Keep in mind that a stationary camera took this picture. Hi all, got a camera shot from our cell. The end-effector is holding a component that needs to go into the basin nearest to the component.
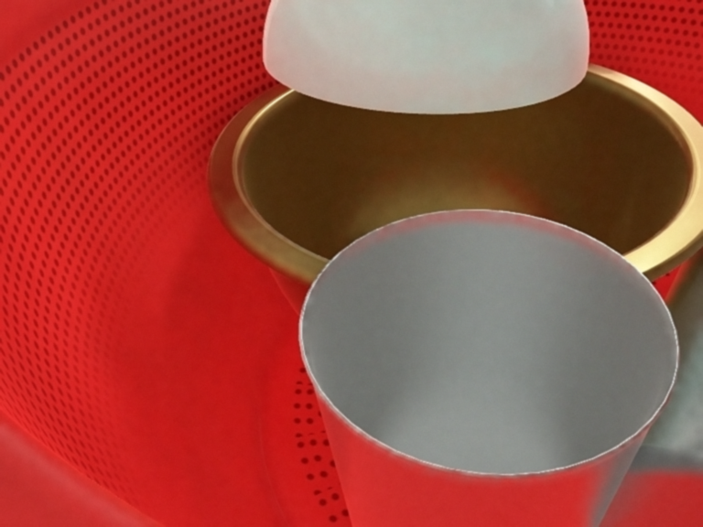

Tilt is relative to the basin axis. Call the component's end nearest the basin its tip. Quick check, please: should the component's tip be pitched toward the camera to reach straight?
No
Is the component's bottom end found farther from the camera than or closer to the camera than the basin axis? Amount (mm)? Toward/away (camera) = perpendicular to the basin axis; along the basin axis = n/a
farther, 20 mm
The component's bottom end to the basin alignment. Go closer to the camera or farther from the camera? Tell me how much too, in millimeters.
closer, 20 mm
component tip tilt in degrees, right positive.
-2.4
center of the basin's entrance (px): (456, 140)
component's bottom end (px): (422, 58)
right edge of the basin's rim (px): (688, 141)
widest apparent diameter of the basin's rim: 460 px
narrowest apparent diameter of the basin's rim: 230 px
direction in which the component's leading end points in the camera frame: [0.00, 0.84, 0.54]
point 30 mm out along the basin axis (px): (459, 68)
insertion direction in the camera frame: [0.05, 0.78, 0.63]
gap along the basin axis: 26 mm
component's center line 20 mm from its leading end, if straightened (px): (422, 7)
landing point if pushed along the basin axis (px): (421, 116)
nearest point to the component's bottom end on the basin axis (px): (459, 79)
